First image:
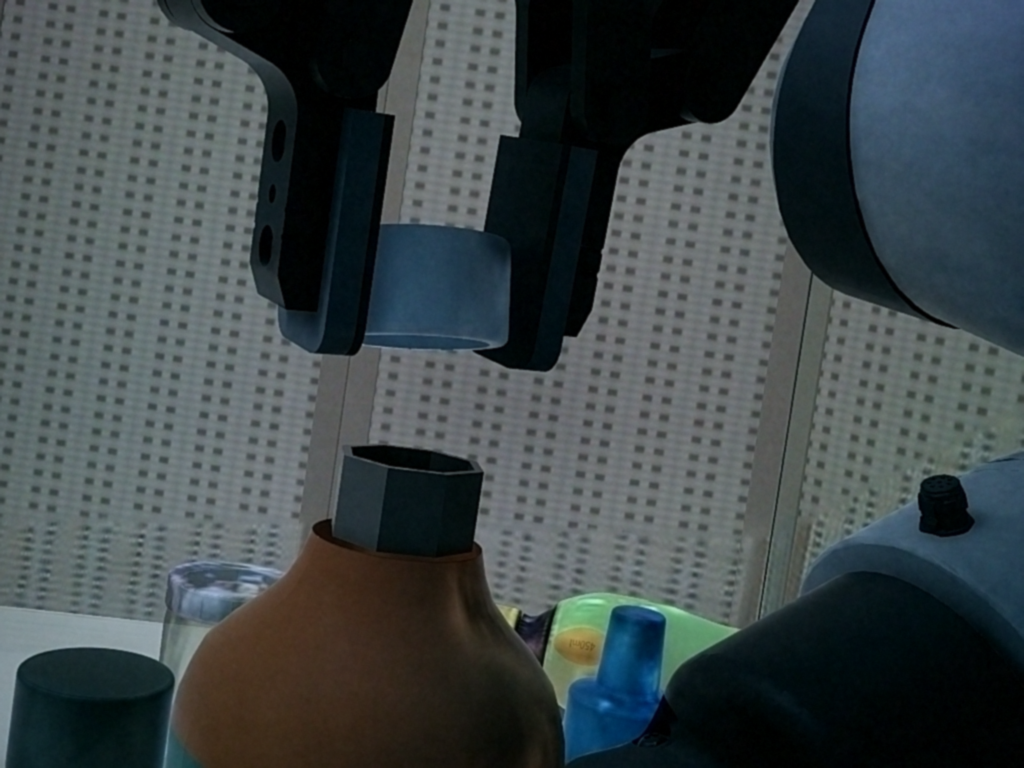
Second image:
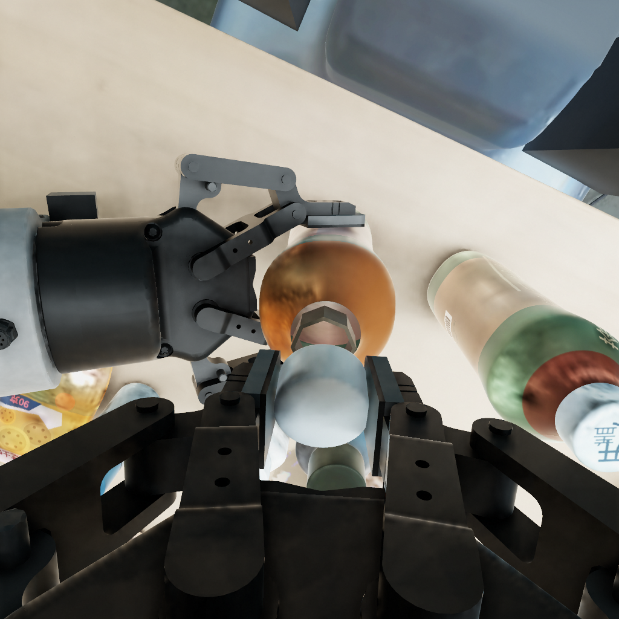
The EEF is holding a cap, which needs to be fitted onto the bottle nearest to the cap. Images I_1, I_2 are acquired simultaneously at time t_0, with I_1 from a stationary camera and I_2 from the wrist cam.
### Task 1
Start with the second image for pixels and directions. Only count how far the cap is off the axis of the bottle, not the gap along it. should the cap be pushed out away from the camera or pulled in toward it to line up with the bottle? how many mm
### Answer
pulled in toward the camera, 3.5 mm

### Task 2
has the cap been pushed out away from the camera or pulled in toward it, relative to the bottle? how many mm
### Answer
pushed out away from the camera, 3.5 mm

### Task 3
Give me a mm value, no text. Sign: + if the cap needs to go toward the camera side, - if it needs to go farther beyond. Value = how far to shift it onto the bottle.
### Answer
3.5

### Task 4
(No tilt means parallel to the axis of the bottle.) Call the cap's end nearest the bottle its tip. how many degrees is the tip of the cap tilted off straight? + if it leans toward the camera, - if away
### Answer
+12°

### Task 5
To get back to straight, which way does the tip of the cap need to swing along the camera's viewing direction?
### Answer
Away from the camera
